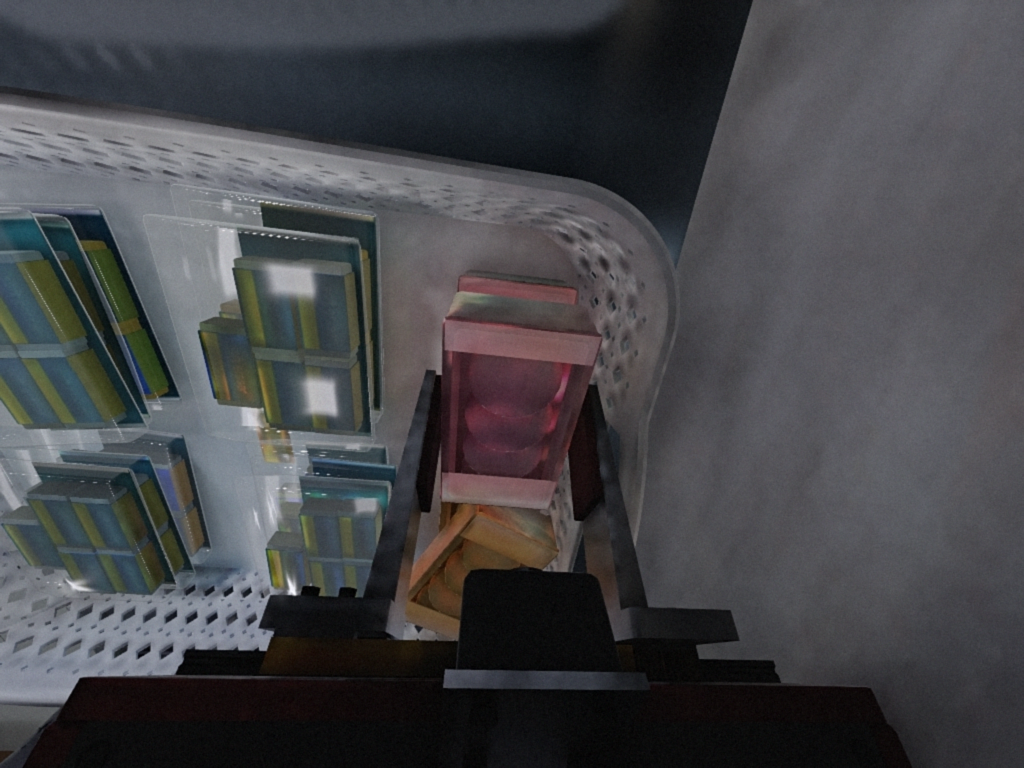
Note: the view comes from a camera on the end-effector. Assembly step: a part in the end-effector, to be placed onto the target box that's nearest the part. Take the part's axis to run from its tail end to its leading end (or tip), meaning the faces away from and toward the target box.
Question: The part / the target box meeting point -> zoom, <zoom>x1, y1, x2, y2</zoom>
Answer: <zoom>350, 110, 760, 520</zoom>
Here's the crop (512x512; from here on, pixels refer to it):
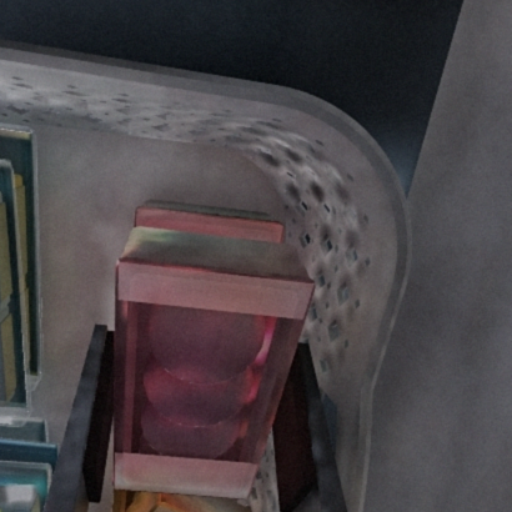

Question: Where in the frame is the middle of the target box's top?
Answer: (195, 341)

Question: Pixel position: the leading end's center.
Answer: (197, 358)

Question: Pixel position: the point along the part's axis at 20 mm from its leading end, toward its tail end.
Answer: (196, 400)

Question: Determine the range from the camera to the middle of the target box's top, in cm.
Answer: 16.8 cm

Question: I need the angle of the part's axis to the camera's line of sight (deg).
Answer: 39.1°

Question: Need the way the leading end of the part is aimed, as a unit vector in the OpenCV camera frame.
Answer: [0.00, -0.60, 0.80]

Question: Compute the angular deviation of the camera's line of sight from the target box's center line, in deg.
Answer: 25.7°

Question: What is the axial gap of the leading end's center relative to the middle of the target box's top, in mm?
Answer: 14.1 mm

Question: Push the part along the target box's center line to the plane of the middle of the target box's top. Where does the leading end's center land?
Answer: (196, 340)

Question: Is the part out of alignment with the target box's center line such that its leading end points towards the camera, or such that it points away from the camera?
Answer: Towards

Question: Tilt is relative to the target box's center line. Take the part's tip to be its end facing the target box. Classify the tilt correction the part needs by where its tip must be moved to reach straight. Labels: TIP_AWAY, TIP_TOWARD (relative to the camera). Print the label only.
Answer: TIP_AWAY

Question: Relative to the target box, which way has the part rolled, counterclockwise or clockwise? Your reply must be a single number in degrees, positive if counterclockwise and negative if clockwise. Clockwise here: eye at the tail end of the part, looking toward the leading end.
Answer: -0.4

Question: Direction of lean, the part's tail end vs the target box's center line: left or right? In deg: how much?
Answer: Left, 1.5°

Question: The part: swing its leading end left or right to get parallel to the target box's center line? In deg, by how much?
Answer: Left, 1.5°
